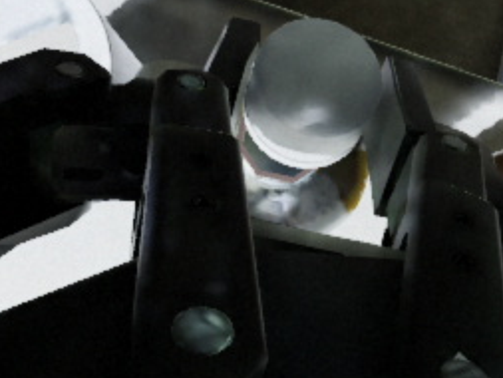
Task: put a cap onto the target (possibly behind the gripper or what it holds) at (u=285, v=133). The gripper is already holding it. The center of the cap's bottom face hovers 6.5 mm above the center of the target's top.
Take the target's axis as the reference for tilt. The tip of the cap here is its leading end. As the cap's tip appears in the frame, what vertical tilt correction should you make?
Tip tilted up

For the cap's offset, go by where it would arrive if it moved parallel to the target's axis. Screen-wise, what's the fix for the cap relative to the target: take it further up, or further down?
Take it further down on the screen.

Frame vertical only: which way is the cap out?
Toward the top

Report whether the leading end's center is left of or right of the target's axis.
right

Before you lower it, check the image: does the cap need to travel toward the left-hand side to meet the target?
Yes

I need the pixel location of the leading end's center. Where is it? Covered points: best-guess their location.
[304, 109]

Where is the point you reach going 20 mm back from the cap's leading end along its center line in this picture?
[321, 74]

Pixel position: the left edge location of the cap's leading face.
[242, 105]

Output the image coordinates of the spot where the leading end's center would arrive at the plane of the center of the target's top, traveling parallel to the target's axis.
[302, 113]

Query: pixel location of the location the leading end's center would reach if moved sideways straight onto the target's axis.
[286, 129]
